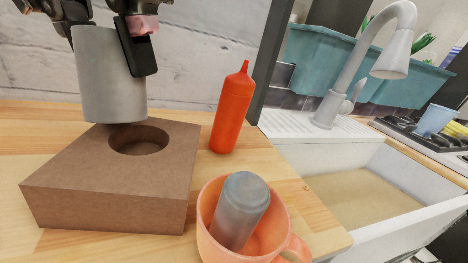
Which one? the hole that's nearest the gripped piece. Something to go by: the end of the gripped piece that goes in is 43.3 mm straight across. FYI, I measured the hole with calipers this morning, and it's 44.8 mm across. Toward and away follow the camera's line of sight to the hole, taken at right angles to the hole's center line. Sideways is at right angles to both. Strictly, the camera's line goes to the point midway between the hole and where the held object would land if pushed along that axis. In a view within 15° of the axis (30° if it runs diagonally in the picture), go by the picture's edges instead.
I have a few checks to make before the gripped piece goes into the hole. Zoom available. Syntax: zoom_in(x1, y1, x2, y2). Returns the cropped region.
zoom_in(0, 0, 190, 190)
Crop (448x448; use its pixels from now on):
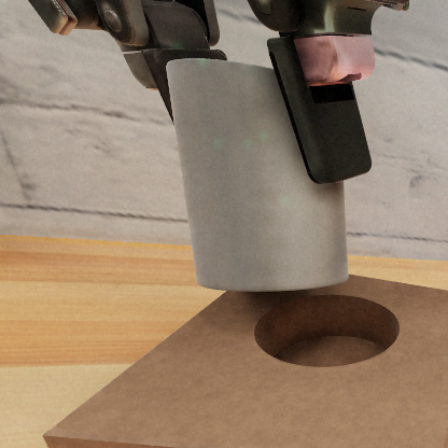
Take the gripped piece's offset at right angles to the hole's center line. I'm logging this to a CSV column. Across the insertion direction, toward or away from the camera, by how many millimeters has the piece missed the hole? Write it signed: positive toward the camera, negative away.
-13.3
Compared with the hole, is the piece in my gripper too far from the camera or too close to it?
It's too far from the camera.
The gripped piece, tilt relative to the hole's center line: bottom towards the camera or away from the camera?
towards
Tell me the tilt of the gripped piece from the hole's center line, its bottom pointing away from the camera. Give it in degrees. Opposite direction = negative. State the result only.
-19
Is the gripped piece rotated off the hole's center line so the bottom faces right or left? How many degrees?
right, 1°
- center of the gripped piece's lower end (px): x=278, y=280
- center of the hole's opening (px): x=331, y=326
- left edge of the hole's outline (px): x=254, y=331
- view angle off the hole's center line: 56°
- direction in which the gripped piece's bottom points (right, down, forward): [-0.05, 0.97, 0.23]
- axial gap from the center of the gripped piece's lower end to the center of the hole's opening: 11.6 mm
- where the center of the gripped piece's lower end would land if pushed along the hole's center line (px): x=281, y=309
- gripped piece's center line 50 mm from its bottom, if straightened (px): x=264, y=125
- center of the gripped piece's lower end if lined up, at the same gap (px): x=331, y=297
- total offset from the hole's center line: 20.1 mm
